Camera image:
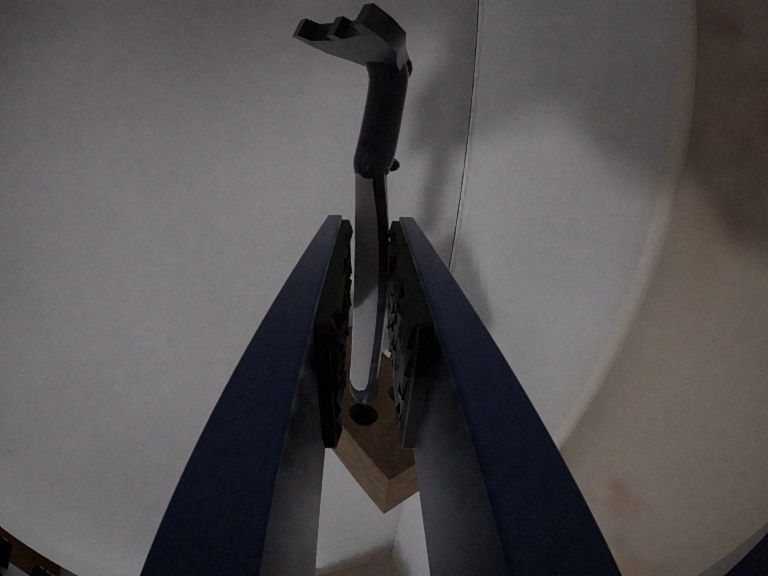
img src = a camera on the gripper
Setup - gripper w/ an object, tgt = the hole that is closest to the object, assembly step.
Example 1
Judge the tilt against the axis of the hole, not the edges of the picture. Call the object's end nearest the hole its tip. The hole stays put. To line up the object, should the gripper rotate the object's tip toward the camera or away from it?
Rotate the tip 7.6° toward the camera.
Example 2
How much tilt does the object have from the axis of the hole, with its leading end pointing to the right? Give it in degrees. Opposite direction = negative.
-0.4
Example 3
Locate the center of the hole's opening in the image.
(363, 413)
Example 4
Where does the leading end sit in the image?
(363, 395)
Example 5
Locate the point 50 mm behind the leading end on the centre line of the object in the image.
(367, 285)
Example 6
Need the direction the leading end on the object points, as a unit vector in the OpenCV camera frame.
[-0.06, 0.79, 0.60]
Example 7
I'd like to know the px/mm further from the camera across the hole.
2.0
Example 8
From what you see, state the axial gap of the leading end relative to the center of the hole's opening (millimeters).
11 mm
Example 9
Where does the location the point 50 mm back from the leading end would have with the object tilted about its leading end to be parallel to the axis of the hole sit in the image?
(366, 272)
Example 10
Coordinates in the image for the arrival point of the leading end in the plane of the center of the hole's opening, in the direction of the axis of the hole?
(363, 413)
